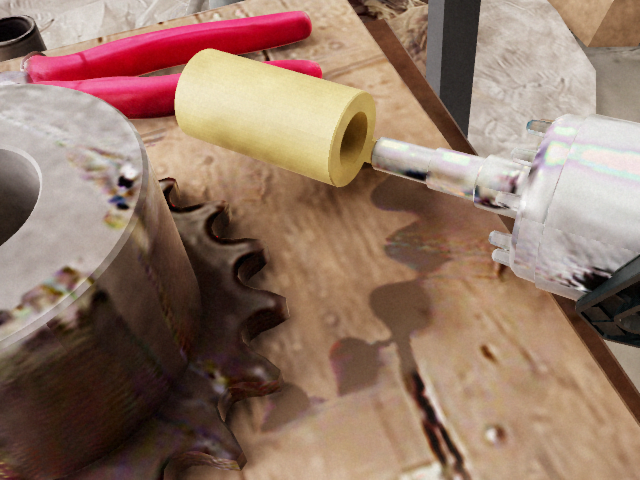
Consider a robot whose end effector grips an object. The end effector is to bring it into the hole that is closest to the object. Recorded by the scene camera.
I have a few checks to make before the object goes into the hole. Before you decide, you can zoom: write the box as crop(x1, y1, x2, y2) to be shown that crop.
crop(330, 40, 590, 300)
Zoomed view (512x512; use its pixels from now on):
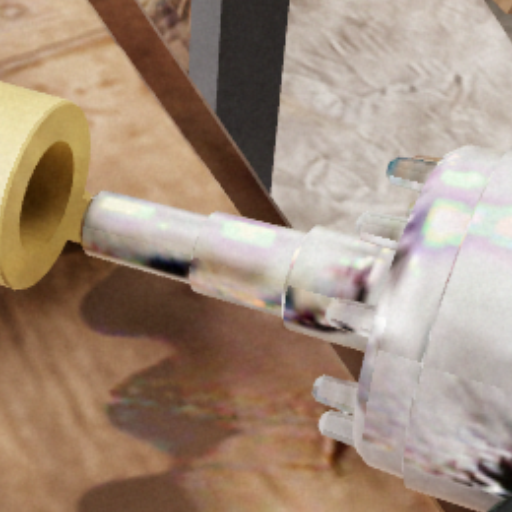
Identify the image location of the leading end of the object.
(92, 221)
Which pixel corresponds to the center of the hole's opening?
(47, 197)
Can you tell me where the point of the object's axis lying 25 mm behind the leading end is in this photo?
(228, 257)
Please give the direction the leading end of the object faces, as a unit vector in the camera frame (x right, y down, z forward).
[-0.86, -0.29, 0.43]
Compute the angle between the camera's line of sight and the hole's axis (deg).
68
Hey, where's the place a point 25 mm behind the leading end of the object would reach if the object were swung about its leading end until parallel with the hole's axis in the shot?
(228, 263)
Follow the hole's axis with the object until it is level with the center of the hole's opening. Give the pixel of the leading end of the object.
(63, 212)
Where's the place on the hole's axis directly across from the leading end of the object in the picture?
(77, 207)
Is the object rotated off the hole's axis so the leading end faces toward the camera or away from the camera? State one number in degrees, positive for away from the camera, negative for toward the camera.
3
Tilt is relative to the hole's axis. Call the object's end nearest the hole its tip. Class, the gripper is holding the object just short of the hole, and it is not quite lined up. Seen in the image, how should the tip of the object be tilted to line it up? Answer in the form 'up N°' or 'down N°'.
up 2°
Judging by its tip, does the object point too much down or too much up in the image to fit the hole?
down
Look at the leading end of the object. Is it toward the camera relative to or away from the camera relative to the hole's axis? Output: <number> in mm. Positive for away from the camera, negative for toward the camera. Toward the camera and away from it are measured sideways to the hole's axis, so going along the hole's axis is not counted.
9
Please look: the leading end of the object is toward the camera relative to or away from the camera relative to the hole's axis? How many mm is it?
9 mm away
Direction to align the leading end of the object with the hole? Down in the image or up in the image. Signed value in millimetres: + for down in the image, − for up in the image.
-2
